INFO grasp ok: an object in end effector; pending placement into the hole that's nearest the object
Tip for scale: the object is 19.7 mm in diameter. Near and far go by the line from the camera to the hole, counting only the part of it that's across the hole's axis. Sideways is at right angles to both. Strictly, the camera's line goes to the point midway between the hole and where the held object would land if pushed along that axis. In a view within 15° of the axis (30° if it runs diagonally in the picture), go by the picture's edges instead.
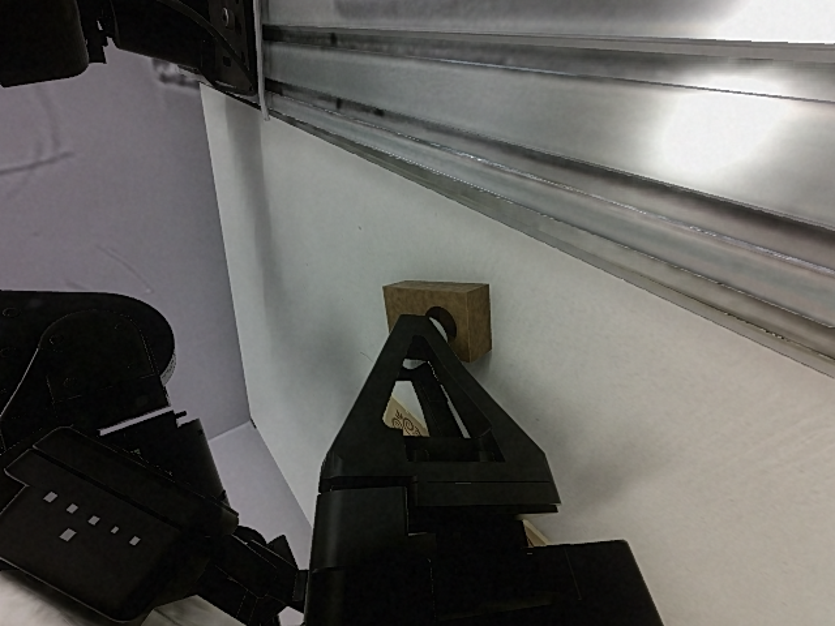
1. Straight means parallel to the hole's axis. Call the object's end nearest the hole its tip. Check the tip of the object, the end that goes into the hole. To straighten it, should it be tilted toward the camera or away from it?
Away from it
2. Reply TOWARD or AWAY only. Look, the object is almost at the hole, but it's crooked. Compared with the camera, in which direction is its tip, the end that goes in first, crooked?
TOWARD
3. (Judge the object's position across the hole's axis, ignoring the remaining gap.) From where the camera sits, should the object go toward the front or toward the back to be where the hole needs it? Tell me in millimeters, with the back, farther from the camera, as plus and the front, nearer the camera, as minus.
-4.3 mm
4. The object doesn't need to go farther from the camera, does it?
No, it doesn't.
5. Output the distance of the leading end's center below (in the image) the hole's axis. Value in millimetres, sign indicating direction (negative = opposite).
2.8
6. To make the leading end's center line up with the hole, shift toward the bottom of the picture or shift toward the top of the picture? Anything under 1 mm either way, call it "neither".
Up
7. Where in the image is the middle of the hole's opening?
(439, 326)
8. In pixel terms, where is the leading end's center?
(434, 335)
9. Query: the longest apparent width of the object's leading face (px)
38
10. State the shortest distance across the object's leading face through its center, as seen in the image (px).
22
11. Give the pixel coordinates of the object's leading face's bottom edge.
(442, 352)
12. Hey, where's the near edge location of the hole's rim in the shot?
(453, 319)
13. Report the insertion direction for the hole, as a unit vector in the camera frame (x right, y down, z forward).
[0.69, -0.27, 0.67]
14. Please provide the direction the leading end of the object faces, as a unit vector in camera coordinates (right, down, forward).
[0.75, -0.34, 0.57]
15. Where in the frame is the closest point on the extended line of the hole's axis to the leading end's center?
(436, 327)
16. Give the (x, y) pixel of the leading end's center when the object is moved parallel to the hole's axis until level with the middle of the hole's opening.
(436, 333)
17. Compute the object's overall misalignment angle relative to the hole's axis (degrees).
8
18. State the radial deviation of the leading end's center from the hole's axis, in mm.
5.2
